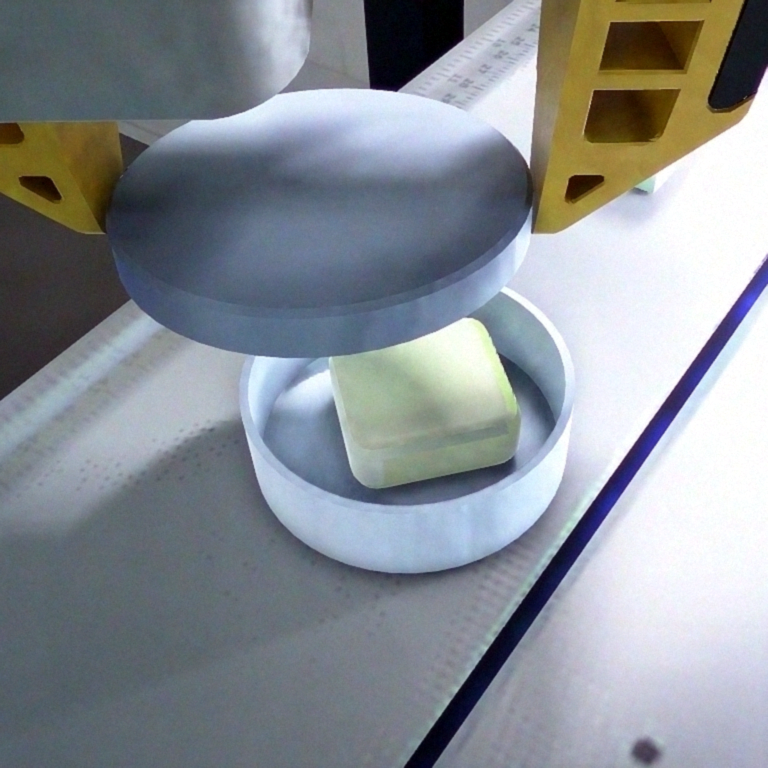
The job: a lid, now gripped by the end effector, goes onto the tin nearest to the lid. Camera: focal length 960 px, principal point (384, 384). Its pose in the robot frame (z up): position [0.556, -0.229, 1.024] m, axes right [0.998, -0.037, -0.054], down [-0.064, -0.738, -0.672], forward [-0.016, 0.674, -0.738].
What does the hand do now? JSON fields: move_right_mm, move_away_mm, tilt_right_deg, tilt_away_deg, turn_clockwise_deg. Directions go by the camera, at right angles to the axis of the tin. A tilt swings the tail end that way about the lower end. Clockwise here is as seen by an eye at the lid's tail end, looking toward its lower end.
{"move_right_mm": 12.2, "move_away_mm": -1.8, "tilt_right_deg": -1, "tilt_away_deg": -5, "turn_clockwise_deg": 0}
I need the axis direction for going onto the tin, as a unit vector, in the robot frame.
[0.00, 0.00, -1.00]
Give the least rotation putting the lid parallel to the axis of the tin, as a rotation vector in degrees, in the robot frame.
[5, -1, 0]
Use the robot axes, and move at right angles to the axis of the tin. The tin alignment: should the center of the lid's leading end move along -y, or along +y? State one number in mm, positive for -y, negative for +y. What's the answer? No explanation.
1
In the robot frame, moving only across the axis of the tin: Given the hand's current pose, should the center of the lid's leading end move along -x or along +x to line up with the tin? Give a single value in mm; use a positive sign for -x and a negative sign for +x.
-12
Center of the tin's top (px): (405, 375)
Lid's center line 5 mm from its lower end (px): (320, 197)
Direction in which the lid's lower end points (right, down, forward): [0.05, 0.74, 0.67]
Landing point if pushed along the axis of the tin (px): (342, 374)
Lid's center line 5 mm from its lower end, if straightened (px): (320, 199)
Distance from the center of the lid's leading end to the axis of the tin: 12 mm
